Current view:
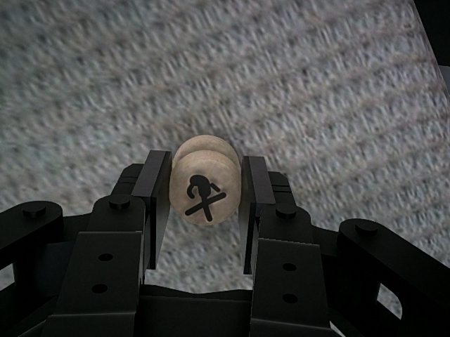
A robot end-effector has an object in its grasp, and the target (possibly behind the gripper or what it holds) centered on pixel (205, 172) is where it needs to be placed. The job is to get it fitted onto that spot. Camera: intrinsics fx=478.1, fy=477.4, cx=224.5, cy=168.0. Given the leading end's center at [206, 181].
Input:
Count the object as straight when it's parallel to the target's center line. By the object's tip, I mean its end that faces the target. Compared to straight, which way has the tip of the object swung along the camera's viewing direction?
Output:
Toward the camera
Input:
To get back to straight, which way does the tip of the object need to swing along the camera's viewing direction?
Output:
Away from the camera
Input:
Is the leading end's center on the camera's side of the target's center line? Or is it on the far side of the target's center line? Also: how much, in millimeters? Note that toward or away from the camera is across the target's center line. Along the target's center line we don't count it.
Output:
0 mm
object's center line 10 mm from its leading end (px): [205, 193]
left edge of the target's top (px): [172, 169]
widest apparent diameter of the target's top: 65 px
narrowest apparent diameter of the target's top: 62 px
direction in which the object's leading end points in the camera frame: [-0.01, -0.38, 0.92]
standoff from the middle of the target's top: 10 mm
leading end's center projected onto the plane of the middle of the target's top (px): [206, 173]
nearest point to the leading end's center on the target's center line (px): [205, 180]
